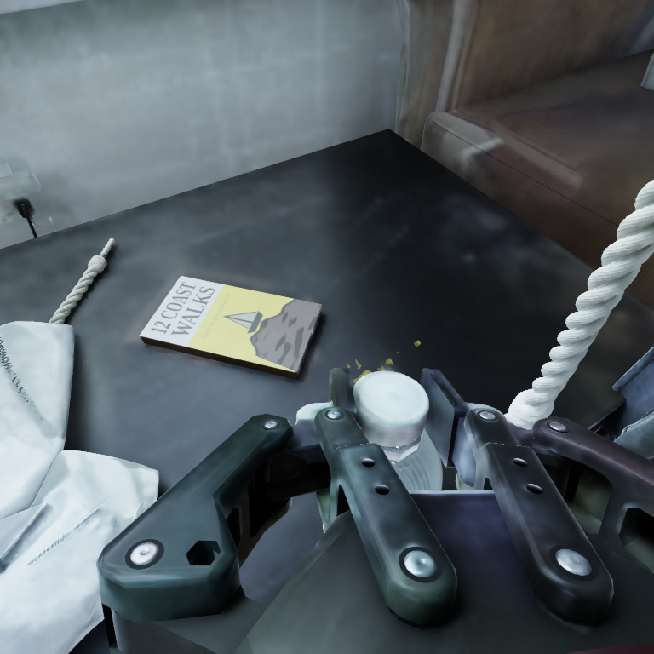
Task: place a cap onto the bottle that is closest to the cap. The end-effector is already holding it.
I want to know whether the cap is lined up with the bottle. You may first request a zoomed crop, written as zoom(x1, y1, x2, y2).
zoom(320, 360, 460, 500)
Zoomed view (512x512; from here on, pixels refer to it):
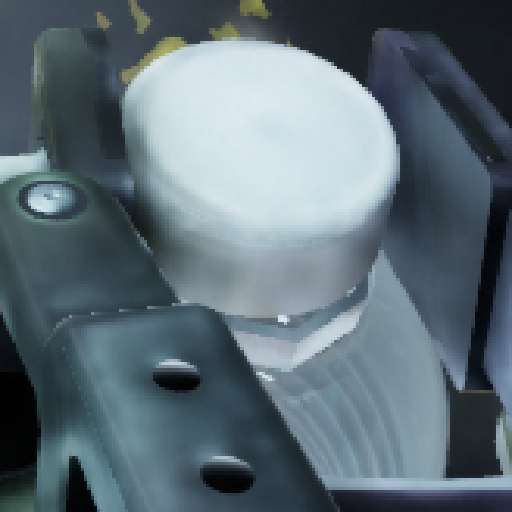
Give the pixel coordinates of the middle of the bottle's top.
(267, 235)
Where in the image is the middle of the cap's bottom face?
(243, 206)
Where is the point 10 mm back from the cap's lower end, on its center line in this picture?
(254, 141)
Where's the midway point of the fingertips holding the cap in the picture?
(232, 108)
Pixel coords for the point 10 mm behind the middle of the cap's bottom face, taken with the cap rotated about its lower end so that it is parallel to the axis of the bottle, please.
(253, 163)
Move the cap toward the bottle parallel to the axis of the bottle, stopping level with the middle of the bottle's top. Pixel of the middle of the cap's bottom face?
(239, 223)
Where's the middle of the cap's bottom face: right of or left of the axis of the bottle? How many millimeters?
left, 3.1 mm
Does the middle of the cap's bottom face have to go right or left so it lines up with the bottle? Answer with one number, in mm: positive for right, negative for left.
3.1
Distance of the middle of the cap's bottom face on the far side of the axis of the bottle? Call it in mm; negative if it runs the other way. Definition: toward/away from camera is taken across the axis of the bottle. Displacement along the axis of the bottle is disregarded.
0.4
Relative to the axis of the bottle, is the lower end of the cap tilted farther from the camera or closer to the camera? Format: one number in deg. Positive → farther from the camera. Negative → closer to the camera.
-15
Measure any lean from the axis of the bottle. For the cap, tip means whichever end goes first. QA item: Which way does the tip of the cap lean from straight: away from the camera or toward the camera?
The tip leans 15° toward the camera.
